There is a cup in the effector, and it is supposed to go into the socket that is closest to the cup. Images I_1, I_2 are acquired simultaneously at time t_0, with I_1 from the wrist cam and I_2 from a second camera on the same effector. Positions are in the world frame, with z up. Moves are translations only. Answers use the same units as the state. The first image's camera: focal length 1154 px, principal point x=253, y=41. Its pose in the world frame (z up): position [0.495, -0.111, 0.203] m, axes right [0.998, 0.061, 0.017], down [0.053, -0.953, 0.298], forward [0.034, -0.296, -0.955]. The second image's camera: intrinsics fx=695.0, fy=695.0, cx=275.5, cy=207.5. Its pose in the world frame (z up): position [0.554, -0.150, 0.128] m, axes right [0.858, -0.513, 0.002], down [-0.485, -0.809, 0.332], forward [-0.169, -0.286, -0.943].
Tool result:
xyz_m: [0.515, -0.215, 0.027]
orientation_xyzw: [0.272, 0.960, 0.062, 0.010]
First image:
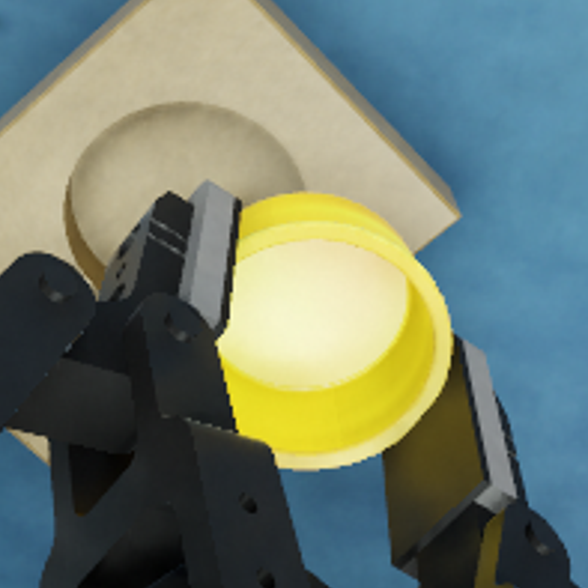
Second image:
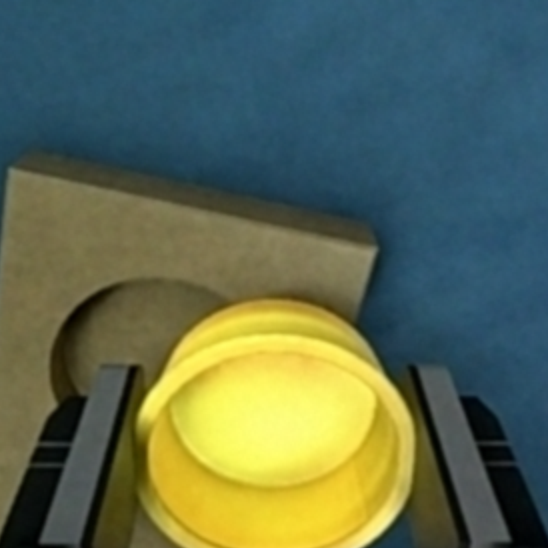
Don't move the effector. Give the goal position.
[0.515, -0.215, 0.027]
